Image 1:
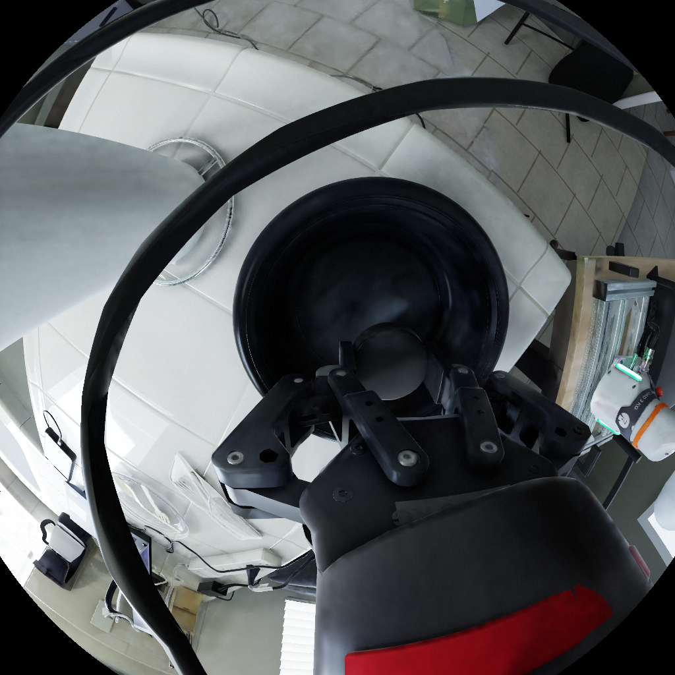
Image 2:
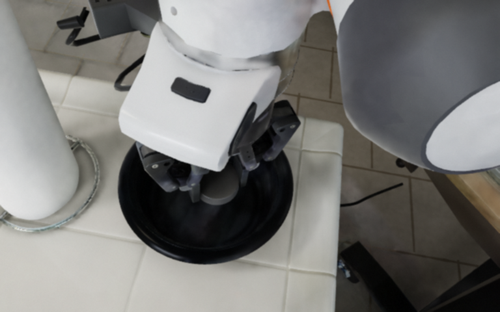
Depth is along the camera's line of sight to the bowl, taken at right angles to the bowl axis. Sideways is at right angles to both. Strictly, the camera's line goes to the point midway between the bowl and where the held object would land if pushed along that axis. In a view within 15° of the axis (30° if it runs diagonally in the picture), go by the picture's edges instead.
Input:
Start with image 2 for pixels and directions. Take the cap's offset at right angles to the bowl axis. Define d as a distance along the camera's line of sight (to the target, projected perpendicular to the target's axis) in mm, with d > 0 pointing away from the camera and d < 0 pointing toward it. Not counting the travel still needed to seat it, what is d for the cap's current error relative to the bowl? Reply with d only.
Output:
-11.4
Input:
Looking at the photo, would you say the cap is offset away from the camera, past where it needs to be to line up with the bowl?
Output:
No
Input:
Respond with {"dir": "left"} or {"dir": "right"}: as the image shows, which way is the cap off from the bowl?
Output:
{"dir": "right"}
